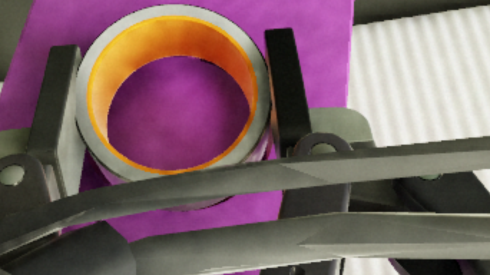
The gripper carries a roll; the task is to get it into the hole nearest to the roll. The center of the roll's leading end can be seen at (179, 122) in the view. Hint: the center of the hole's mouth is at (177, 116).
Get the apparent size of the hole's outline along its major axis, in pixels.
197

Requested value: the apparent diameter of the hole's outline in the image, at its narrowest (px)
177

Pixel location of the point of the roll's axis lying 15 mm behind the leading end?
(176, 102)

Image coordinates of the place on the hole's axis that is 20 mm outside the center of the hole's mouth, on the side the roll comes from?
(182, 81)

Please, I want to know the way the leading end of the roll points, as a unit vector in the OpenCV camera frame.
[0.00, 0.44, 0.90]

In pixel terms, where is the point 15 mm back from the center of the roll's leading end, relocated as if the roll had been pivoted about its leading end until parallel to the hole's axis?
(182, 96)

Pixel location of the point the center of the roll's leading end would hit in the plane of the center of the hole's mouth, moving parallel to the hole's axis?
(178, 127)

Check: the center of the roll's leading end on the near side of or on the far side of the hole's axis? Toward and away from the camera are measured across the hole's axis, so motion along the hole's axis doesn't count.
near side

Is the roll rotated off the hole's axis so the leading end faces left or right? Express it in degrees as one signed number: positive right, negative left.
+4.6

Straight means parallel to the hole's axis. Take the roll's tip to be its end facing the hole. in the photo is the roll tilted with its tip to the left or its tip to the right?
right

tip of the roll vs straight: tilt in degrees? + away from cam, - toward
+6.9°
